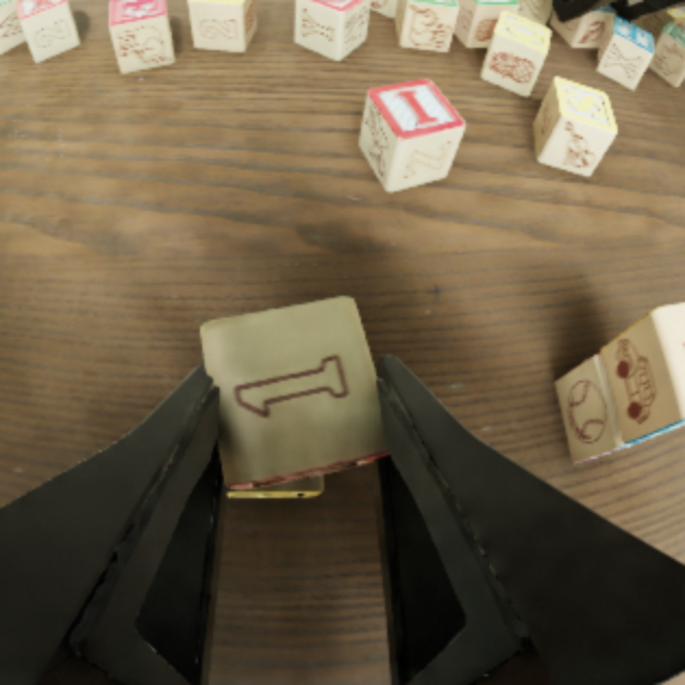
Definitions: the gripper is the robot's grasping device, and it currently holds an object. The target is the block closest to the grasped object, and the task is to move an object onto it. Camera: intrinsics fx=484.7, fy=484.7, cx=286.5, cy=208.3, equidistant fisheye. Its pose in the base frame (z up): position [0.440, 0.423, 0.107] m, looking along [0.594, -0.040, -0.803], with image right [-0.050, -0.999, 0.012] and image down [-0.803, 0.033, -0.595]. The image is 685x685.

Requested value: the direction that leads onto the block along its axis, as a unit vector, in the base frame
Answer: [0.00, 0.00, -1.00]
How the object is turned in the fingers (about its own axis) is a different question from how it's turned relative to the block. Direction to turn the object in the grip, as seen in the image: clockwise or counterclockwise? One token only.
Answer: clockwise
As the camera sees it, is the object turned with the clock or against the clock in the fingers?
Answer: against
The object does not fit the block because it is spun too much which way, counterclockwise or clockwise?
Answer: counterclockwise
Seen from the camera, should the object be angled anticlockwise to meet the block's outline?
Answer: No
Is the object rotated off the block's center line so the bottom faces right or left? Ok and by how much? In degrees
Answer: 0°
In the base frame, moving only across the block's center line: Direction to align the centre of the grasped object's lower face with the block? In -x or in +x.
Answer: -x
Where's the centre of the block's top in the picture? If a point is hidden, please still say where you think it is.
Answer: (259, 432)
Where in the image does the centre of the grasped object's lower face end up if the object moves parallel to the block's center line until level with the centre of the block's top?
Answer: (290, 422)
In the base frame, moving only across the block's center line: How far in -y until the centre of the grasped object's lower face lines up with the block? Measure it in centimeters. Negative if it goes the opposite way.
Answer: -0.7
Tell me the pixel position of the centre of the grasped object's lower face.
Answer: (290, 415)
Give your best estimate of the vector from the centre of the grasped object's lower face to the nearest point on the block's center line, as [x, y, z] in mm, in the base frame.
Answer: [-2.2, 7.5, 0.0]
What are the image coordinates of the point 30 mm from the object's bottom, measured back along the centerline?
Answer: (295, 386)
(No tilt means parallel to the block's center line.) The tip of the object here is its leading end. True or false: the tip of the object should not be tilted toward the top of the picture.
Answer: True
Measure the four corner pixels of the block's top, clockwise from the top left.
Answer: (202, 373), (316, 372), (322, 491), (199, 492)
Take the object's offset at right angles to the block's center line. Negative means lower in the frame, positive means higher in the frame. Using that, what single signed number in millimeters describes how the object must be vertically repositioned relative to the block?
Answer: -3 mm
